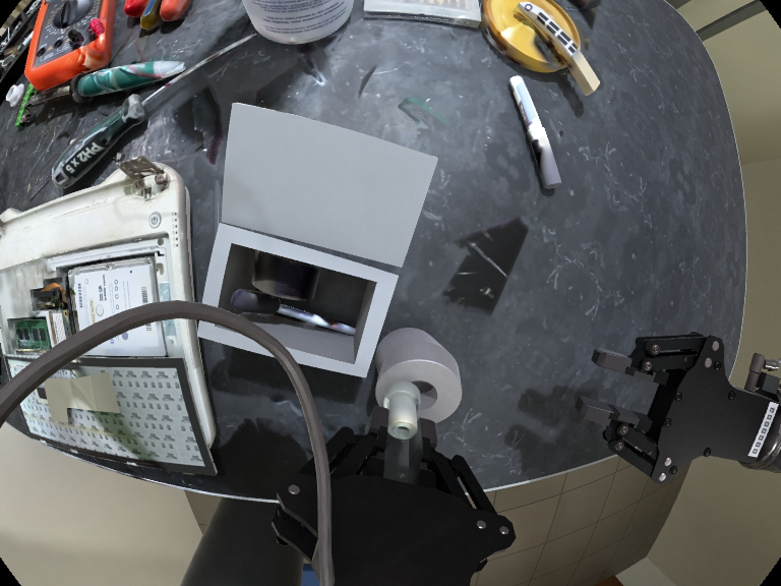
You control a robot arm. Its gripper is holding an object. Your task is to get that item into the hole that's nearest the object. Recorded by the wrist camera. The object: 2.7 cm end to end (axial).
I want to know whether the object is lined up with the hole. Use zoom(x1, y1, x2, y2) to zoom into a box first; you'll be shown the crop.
zoom(320, 340, 450, 470)
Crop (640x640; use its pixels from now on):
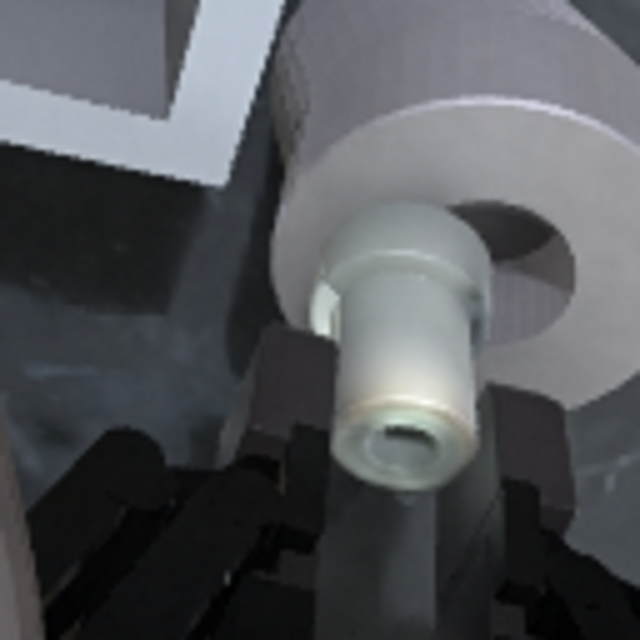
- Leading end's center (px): [405, 269]
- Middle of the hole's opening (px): [483, 276]
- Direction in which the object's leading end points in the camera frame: [0.10, -0.38, 0.92]
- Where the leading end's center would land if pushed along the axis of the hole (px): [405, 267]

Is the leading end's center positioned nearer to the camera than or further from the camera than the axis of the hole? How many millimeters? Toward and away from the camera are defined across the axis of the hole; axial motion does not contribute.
Nearer, 0.8 mm
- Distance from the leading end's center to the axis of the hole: 9.1 mm
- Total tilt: 1°
